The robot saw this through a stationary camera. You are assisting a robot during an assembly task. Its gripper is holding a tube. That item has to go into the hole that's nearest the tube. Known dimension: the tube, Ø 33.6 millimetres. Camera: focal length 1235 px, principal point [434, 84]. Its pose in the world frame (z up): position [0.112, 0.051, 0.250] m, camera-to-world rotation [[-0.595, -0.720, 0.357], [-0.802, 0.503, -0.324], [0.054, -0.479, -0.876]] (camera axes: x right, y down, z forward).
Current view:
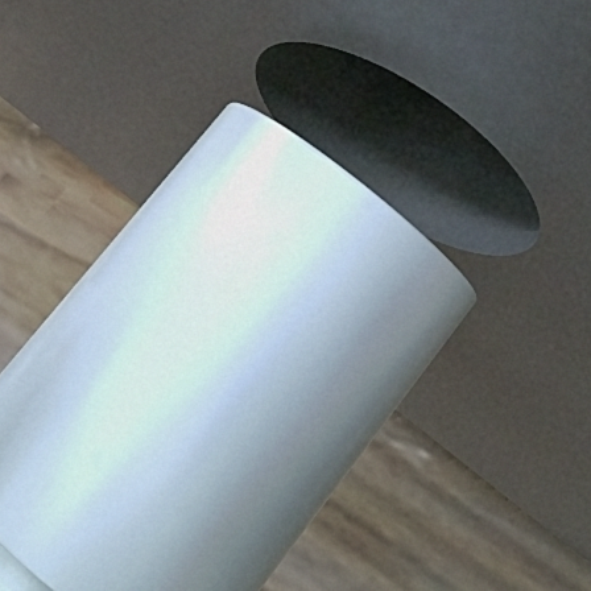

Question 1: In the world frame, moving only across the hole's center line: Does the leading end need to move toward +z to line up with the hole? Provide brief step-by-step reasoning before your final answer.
Move to the right ≈ 0.8 mm, along [-0.90, -0.38, -0.22]
Move away from the viewer ≈ -2.1 mm, along [0.20, 0.09, -0.97]
z: 0.8 × -0.22 + -2.1 × -0.97 = 1.9 mm
Answer: yes
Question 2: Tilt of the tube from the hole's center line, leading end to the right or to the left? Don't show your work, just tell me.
right
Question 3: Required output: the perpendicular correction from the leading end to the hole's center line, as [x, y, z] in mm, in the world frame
[-1.1, -0.5, 1.9]
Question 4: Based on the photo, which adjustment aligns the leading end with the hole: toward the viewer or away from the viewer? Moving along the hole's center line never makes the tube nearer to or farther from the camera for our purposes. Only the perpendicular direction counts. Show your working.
Leading end at [352, 202], hole at [393, 155]
Gap along the axis ≈ 6.3 mm
Pushed straight in, it lands at [383, 157]
Its miss has a component of 7.4 px away from the viewer
Scale that way ≈ 3.46 px/mm
Offset = 7.4 / 3.46 = 2.1 mm
Answer: toward
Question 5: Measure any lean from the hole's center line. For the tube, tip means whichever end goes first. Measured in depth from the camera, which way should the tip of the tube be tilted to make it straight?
Away from the camera
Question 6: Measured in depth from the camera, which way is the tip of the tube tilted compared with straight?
Toward the camera
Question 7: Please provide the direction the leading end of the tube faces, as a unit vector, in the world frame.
[0.27, -0.94, 0.19]
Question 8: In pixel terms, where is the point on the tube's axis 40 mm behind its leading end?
[102, 516]
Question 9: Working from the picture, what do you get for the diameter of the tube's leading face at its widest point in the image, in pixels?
314 px
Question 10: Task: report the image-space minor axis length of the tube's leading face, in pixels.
38 px
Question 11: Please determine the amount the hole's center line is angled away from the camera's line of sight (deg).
68°
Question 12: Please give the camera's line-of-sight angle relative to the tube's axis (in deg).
83°
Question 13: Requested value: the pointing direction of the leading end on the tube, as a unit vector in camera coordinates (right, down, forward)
[0.61, -0.76, 0.23]
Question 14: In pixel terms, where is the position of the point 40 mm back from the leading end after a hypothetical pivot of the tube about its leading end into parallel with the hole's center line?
[122, 540]
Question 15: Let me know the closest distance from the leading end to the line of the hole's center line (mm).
2.3 mm
